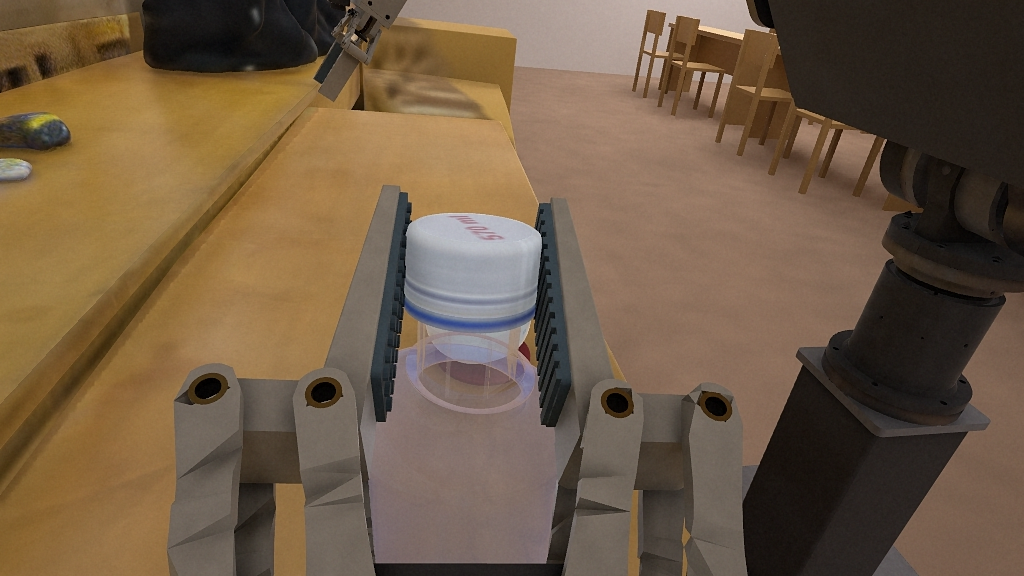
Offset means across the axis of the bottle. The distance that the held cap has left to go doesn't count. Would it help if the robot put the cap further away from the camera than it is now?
Yes
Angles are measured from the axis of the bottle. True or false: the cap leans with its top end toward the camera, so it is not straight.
False
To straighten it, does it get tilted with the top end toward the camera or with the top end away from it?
Top toward
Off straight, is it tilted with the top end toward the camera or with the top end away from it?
Top away
